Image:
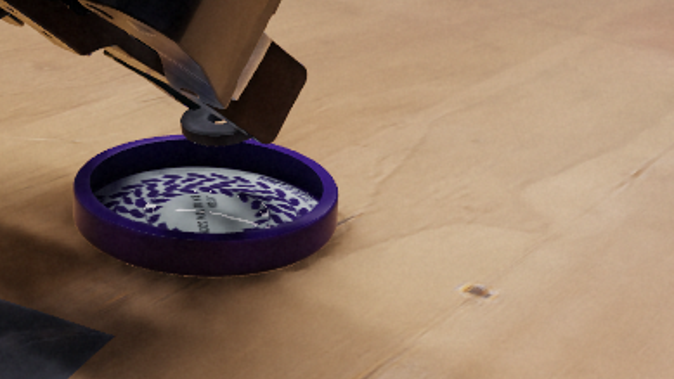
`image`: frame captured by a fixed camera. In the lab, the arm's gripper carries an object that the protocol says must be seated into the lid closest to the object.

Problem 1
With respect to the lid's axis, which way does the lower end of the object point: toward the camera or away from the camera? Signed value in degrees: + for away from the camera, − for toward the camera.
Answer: 5.1

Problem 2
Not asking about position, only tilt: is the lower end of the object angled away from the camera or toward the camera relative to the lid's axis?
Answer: Away

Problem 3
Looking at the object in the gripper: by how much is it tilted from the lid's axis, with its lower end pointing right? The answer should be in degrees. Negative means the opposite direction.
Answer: 7.8

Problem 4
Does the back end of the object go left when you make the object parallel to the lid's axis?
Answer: No

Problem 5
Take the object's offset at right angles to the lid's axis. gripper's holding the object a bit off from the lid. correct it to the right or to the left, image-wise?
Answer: to the left

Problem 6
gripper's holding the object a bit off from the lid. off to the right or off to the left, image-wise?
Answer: to the right
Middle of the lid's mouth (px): (208, 183)
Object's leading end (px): (222, 127)
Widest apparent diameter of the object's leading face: 82 px
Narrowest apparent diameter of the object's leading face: 37 px
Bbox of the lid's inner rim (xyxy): [89, 138, 322, 235]
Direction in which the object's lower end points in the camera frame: [0.01, 0.83, 0.55]
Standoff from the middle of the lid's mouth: 14.0 mm
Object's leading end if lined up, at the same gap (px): (210, 131)
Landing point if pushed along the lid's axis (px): (220, 178)
